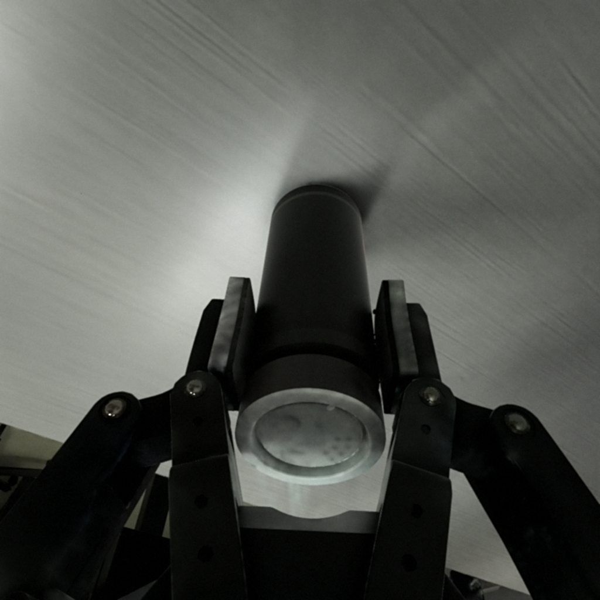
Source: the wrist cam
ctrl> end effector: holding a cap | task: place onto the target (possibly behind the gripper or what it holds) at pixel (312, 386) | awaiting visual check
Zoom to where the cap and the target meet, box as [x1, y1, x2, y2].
[190, 290, 420, 520]
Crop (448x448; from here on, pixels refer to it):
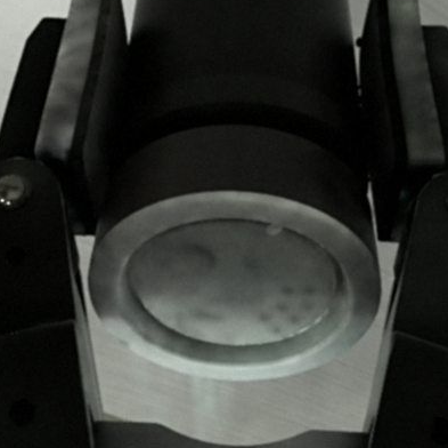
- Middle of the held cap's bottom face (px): (235, 224)
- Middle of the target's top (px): (237, 188)
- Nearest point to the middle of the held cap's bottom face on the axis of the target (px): (237, 223)
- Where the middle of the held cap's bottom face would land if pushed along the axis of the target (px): (236, 189)
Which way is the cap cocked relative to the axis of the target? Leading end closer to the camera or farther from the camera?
Farther
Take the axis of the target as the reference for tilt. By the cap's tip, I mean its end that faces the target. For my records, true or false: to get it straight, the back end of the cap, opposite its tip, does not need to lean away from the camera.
False
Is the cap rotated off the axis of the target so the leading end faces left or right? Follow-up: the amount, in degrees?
Right, 1°
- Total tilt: 7°
